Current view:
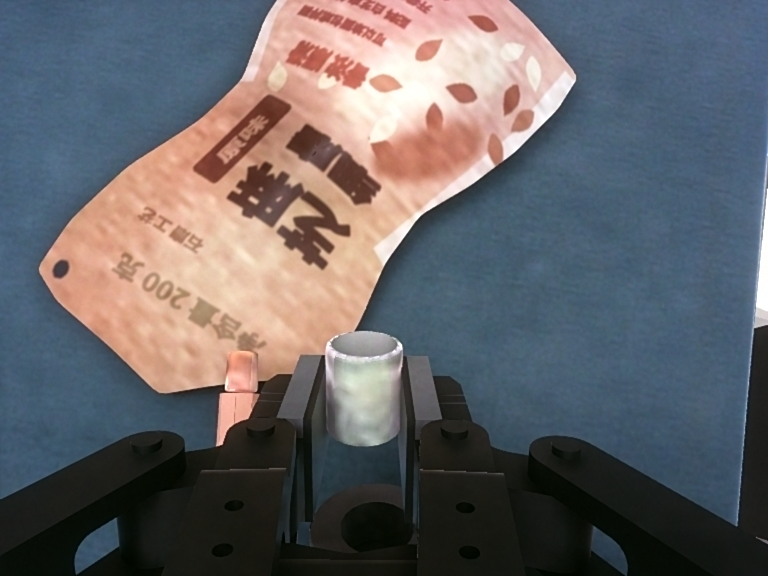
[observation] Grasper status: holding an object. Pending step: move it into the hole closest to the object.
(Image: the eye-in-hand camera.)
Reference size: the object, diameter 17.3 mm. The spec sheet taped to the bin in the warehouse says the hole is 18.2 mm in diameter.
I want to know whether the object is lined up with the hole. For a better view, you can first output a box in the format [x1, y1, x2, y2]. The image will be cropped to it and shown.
[190, 226, 540, 576]
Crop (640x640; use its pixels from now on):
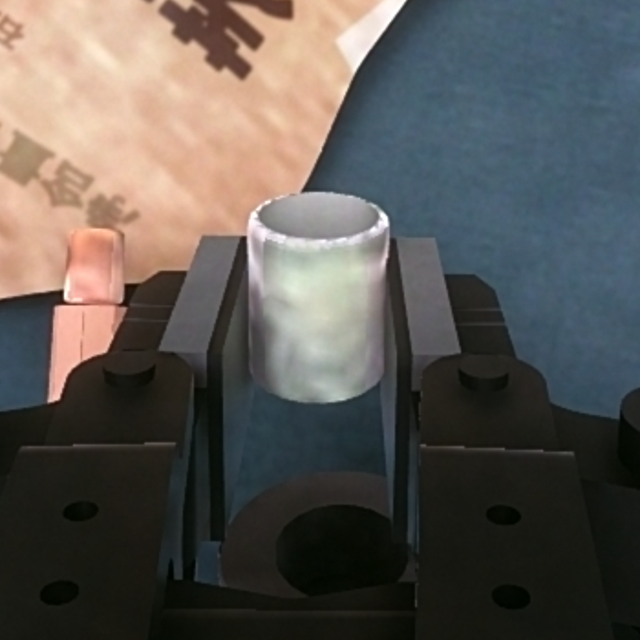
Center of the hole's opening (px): x=341, y=550
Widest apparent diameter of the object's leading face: 136 px
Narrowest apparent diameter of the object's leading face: 68 px
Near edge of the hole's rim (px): x=342, y=602
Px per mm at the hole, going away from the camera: 5.3
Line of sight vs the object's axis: 61°
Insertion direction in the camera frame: [-0.01, 0.92, 0.39]
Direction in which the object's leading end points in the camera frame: [-0.02, 0.95, 0.30]
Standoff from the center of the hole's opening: 27.6 mm
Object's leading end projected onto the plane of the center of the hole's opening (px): x=316, y=539
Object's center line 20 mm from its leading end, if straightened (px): x=317, y=233
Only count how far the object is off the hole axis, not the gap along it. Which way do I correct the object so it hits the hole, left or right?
right
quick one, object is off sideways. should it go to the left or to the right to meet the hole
to the right
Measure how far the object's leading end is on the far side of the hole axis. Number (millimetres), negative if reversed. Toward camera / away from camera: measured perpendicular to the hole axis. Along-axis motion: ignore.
2.2
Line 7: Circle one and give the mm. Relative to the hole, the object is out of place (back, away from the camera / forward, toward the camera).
Back, away from the camera, 2.2 mm
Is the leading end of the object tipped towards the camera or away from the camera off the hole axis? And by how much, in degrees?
Towards, 6°
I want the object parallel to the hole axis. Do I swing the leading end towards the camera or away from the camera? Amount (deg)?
Away, 6°
